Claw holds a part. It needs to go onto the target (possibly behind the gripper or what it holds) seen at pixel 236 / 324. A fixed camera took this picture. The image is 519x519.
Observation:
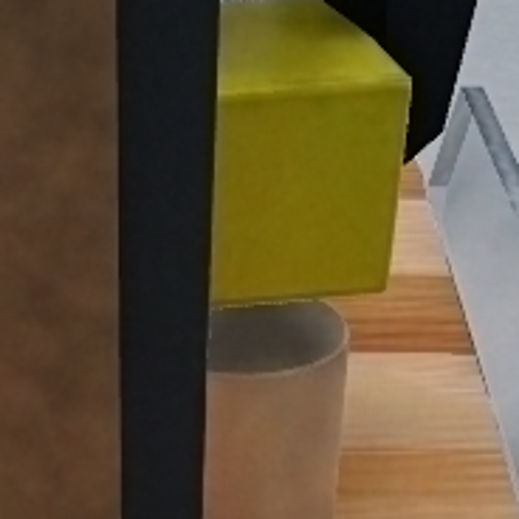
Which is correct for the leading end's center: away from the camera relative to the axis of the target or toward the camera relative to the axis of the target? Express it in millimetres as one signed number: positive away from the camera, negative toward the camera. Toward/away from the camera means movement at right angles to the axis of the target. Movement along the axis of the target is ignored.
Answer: 0
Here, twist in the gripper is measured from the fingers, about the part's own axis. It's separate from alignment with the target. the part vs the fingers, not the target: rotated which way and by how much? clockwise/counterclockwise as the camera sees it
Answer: clockwise, 7.5°
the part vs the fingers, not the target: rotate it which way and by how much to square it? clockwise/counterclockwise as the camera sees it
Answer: counterclockwise, 7.5°
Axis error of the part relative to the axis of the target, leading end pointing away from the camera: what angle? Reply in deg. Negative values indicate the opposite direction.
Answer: 1.0
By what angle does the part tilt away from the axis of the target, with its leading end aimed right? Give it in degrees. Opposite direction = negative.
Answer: -0.9
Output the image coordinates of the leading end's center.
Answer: (240, 256)
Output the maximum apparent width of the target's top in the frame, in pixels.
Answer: 225
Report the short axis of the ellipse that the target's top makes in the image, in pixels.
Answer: 96
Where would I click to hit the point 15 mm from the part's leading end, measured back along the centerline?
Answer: (248, 146)
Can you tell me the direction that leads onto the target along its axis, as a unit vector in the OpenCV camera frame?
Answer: [0.04, 0.86, 0.51]
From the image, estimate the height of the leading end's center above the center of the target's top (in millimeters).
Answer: 10
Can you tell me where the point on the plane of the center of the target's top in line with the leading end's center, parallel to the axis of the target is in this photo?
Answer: (236, 324)
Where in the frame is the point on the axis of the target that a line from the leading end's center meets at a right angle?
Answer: (240, 256)
